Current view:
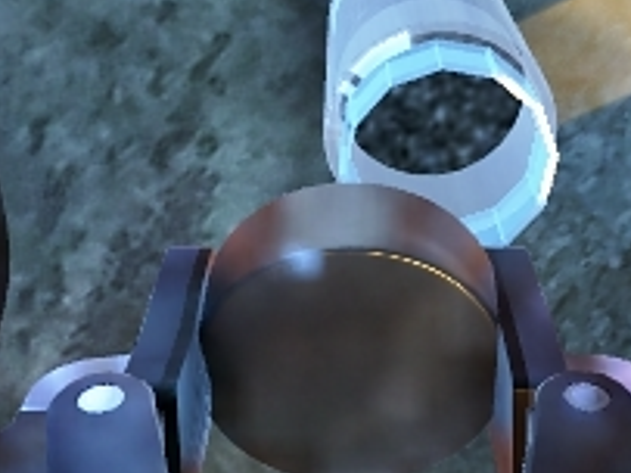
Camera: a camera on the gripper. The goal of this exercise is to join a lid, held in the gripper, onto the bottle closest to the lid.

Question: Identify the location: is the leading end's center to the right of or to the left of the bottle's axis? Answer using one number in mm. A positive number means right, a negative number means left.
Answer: -17.5

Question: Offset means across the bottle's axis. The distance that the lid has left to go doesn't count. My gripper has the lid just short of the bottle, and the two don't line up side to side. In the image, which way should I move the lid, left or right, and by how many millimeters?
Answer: Right, 17.5 mm

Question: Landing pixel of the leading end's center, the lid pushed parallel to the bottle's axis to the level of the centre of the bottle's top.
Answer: (350, 218)

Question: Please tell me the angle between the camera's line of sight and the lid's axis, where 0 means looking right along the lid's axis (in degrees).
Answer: 40

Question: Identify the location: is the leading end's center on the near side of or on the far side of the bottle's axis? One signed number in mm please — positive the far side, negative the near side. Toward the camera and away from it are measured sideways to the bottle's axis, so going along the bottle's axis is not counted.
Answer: +7.9

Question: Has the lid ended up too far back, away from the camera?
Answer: Yes

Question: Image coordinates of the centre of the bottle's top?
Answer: (448, 165)

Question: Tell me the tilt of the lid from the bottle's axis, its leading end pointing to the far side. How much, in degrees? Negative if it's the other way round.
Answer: -8

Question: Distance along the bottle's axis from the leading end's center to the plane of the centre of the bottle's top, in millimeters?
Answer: 26.9 mm

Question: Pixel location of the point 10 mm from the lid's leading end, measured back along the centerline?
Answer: (351, 347)

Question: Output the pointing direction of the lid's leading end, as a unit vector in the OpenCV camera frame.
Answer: [-0.01, -0.46, 0.89]

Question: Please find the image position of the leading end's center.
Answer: (352, 301)
